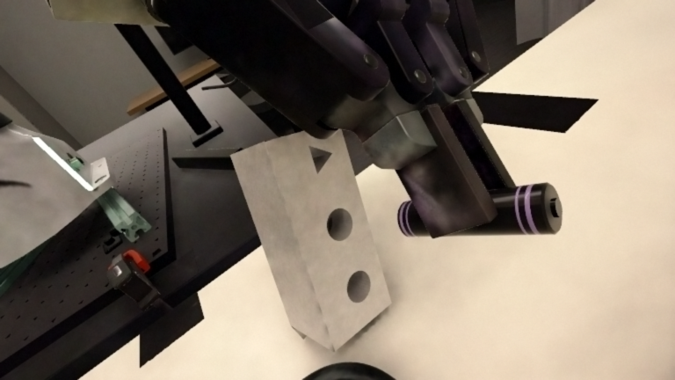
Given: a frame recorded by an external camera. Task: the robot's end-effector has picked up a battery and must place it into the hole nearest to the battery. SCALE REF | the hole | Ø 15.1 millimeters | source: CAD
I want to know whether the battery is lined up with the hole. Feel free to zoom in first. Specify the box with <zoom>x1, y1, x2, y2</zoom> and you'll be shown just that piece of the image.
<zoom>280, 70, 550, 340</zoom>
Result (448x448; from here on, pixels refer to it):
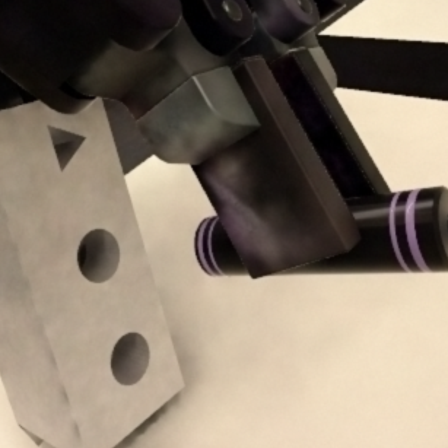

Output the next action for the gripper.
Swing the battery's rear end 5 deg toward the bottom of the picture, pivoting on its leading end. Move the battery 3.9 mm toward the bottom of the picture and 7.5 mm nearer to the camera. Then slide it straight in.
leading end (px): x=212, y=246
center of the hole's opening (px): x=99, y=255
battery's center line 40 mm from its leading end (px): x=393, y=232
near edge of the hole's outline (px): x=77, y=254
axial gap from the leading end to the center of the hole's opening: 33.4 mm
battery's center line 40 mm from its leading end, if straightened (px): x=393, y=253
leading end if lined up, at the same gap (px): x=190, y=262
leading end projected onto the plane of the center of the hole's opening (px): x=120, y=243
